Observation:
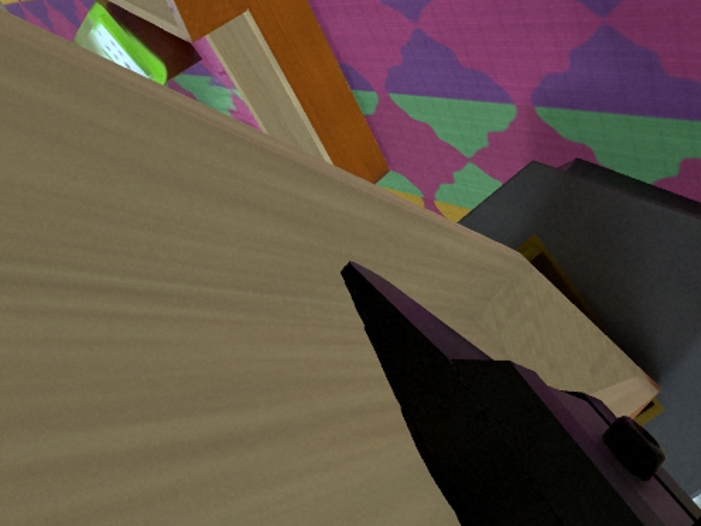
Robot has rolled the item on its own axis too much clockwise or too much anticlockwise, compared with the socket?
anticlockwise
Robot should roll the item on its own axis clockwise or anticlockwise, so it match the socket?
clockwise
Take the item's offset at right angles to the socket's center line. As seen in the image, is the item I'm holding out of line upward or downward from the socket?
downward
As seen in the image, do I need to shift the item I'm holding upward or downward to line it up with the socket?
upward
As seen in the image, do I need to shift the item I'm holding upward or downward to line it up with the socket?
upward
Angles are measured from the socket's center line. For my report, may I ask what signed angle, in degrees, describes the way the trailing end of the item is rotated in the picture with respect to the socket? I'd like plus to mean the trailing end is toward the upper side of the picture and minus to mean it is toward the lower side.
-2°
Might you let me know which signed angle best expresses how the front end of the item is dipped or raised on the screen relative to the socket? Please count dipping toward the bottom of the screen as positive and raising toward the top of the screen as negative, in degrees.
-2°
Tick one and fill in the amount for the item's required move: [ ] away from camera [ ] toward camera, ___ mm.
Away from camera, 1.5 mm
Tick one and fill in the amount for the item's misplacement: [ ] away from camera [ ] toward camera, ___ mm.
Toward camera, 1.5 mm
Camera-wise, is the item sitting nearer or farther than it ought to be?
nearer
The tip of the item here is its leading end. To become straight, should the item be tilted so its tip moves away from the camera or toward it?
It should be tilted so its tip moves toward the camera.
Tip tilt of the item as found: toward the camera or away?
As found, the tip is tilted 2° away from the camera.
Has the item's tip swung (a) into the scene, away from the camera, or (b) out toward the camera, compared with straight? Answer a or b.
a
